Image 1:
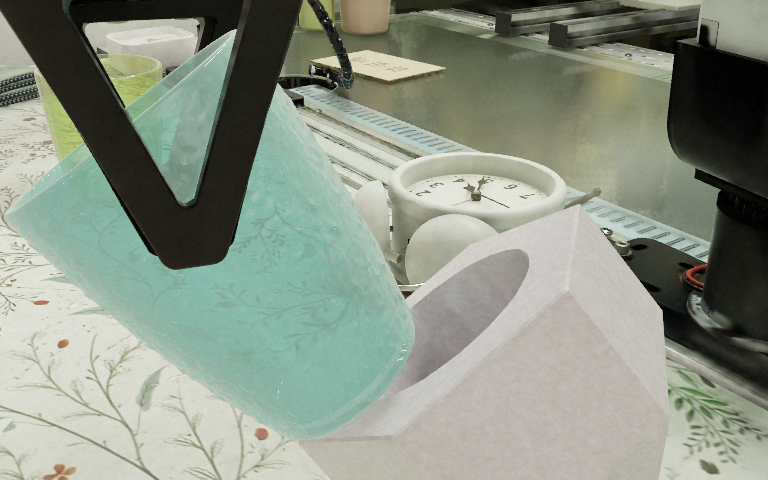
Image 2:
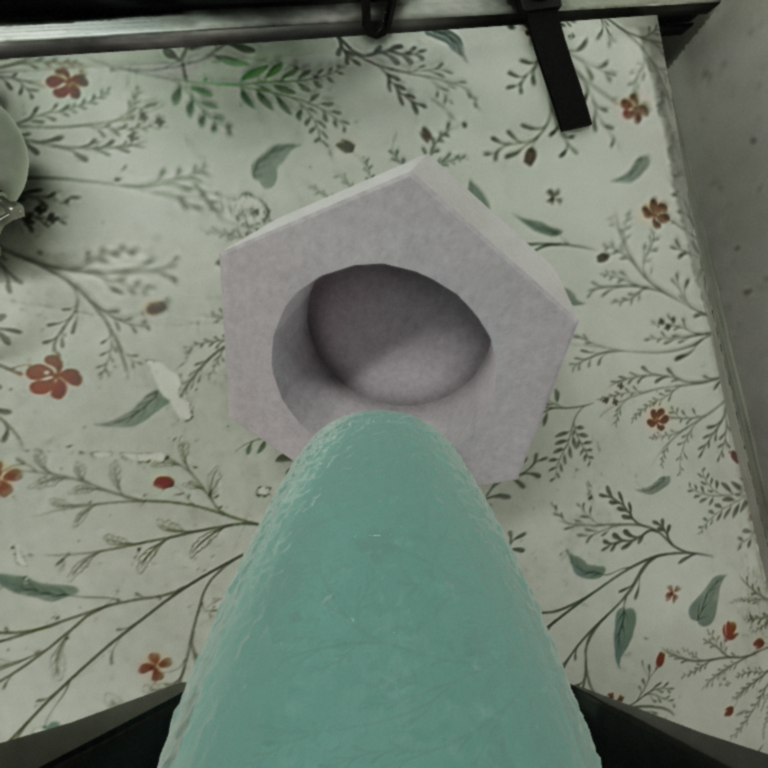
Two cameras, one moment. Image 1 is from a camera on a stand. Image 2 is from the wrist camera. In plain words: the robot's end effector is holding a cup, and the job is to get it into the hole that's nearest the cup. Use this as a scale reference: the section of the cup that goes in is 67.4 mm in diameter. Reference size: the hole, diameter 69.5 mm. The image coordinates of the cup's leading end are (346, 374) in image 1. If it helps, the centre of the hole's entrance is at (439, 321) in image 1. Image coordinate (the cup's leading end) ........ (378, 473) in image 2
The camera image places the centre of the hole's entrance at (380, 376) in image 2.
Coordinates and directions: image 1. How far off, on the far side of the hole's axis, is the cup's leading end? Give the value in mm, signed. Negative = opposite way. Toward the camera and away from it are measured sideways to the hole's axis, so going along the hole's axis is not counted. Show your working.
Image 1: leading end at (346, 374), hole at (439, 321)
Image 2: leading end at (378, 473), hole at (380, 376)
Let g be the gap along the axis, d the offset away from image 1's camera, and s the offset to the right in image 1
s ≈ -32.4 mm
In image 1 it looks 5.6 mm out along the axis: 0.96 g + 0.29 d + 0.02 s = 5.6
In image 2 it looks 10.3 mm across the axis (right is positive): -0.98 d - 0.2 s = 10.3
Solving: g = 7.7 mm, d = -3.9 mm
Answer: -3.9
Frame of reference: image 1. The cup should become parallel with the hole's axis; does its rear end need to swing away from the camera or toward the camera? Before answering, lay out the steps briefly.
If it were straight, the cup would be seen about 75° from end-on
It's seen about 64° from end-on
Its rear end leans 75 - 64 = 11° toward the camera, so its leading end points away from the camera
Answer: Away
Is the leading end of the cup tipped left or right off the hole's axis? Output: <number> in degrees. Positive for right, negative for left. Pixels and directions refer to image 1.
-1
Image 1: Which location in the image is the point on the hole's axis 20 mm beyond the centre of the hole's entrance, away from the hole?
(399, 273)
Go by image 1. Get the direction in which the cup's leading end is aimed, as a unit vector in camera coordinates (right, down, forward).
[0.58, 0.74, 0.35]
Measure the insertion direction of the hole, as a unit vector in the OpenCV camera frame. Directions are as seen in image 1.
[0.63, 0.76, 0.17]
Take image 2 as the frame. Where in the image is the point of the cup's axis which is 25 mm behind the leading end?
(378, 534)
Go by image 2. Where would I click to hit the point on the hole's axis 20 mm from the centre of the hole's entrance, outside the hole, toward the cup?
(367, 412)
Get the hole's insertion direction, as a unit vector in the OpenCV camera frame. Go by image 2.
[0.17, -0.51, 0.84]
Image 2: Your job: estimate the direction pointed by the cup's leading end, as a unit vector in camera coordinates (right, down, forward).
[-0.01, -0.52, 0.85]
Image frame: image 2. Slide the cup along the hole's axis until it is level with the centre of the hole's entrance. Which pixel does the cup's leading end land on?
(382, 458)
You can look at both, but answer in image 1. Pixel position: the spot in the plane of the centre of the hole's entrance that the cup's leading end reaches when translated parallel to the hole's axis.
(362, 392)
